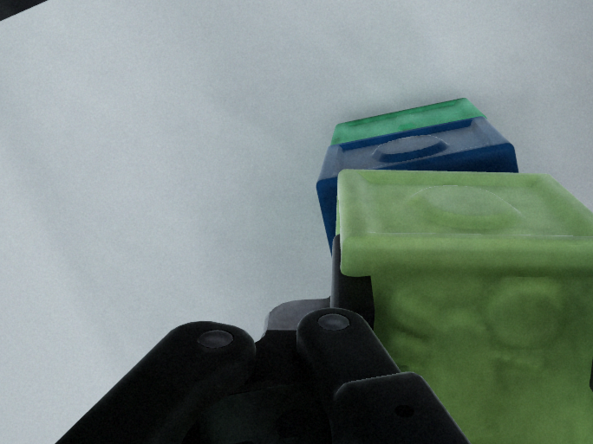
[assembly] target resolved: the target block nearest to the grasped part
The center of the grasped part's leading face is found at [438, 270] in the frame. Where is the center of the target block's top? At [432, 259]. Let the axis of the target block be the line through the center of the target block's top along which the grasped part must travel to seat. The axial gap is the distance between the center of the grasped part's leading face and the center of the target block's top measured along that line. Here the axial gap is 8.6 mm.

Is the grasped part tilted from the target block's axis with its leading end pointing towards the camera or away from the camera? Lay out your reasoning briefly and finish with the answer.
Leading end at [438, 270]
50 mm back along its center line: [475, 365]
If it were straight, that would be at [459, 356]
The difference has a component of 12.3 px away from the camera
At about 4.75 px/mm, that's 12.3 / 4.75 = 2.6 mm
Its tail end leans asin(2.6 / 50) = 3° that way, so its leading end points towards the camera
Final answer: towards
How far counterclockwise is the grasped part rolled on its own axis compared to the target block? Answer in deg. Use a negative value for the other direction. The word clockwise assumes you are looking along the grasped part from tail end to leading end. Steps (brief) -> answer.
Across its leading end, its midline runs from [333, 267] to [542, 272]
Matched to the target block, that would run from [335, 290] to [541, 249]
So it's rolled about 14° clockwise
Final answer: -14
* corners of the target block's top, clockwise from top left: [314, 181], [514, 142], [547, 334], [355, 368]
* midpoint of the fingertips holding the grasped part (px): [460, 271]
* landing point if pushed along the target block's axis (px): [435, 259]
